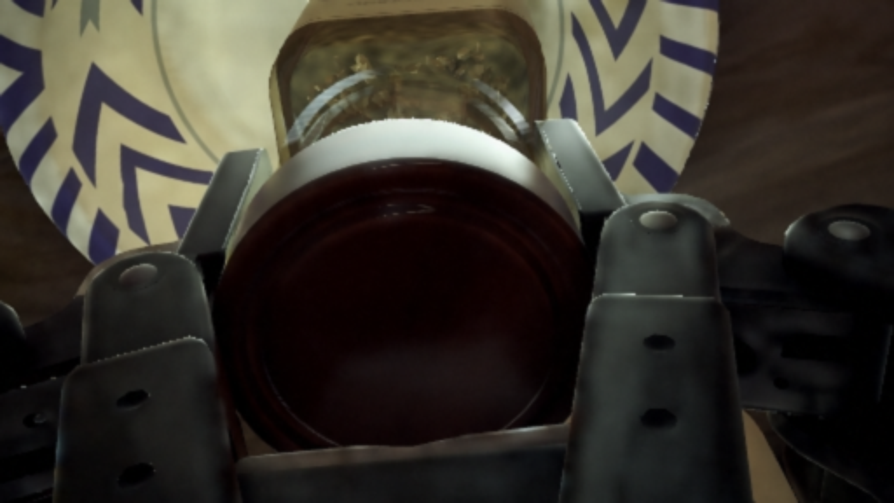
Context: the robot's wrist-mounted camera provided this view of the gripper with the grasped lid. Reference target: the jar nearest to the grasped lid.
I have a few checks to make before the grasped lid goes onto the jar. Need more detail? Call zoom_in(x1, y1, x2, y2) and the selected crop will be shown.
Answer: zoom_in(150, 0, 630, 480)
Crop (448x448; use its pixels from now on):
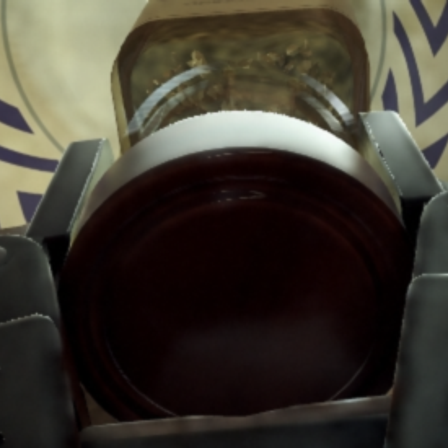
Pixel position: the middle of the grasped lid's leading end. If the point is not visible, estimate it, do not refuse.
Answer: (241, 268)
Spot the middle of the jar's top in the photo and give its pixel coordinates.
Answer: (242, 220)
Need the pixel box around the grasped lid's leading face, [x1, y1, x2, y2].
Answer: [74, 108, 403, 398]
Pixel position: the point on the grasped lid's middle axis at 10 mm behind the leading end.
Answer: (243, 310)
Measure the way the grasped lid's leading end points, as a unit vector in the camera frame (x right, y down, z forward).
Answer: [-0.06, -0.47, 0.88]
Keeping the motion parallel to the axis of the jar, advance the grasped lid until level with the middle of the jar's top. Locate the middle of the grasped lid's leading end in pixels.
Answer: (244, 217)
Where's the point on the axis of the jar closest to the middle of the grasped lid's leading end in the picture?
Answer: (238, 271)
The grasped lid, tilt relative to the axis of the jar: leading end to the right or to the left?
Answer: Left
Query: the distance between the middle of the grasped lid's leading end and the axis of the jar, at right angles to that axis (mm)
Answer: 1 mm
